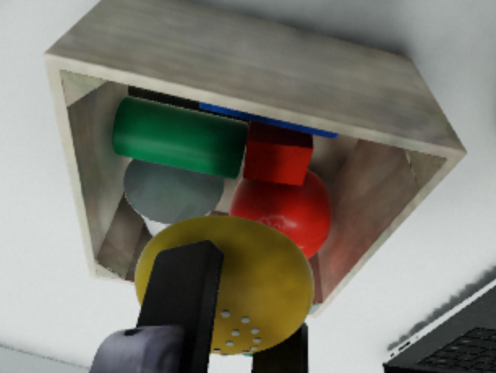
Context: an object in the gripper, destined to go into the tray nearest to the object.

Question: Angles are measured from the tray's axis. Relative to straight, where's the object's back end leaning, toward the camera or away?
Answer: It's leaning toward the camera.

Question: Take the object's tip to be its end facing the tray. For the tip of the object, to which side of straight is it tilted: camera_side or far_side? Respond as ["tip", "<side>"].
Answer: ["tip", "far_side"]
